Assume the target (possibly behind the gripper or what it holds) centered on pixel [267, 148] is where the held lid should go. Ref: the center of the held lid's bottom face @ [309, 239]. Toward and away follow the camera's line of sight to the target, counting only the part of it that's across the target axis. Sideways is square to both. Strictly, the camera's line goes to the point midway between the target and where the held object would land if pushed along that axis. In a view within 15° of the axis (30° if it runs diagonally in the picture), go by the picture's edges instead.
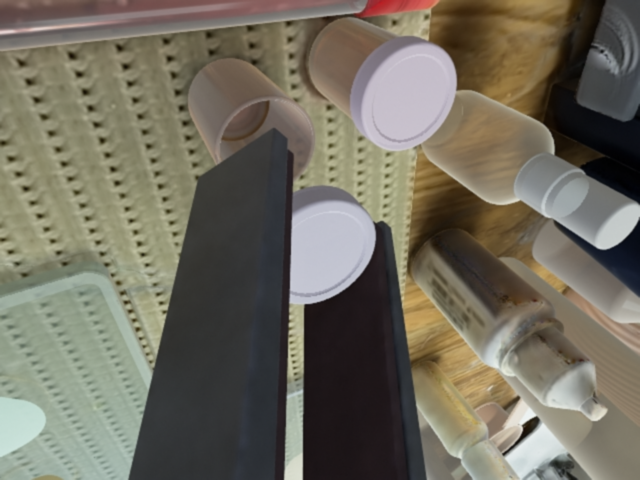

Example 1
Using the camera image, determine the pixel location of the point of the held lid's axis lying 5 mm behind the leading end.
[320, 254]
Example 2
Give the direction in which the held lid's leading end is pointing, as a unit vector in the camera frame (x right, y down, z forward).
[-0.41, -0.54, 0.74]
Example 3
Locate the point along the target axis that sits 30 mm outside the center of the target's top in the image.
[329, 225]
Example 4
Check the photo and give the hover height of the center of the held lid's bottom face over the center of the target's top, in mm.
16.9 mm
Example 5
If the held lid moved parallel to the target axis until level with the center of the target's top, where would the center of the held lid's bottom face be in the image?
[280, 198]
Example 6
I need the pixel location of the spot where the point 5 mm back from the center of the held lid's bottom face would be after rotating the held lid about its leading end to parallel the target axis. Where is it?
[319, 254]
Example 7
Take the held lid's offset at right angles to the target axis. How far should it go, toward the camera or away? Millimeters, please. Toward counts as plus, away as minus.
+11.7 mm
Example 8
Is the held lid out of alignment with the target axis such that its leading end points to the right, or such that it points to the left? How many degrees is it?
left, 0.5 degrees
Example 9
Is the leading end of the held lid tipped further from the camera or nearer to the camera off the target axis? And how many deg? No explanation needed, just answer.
0.0 degrees
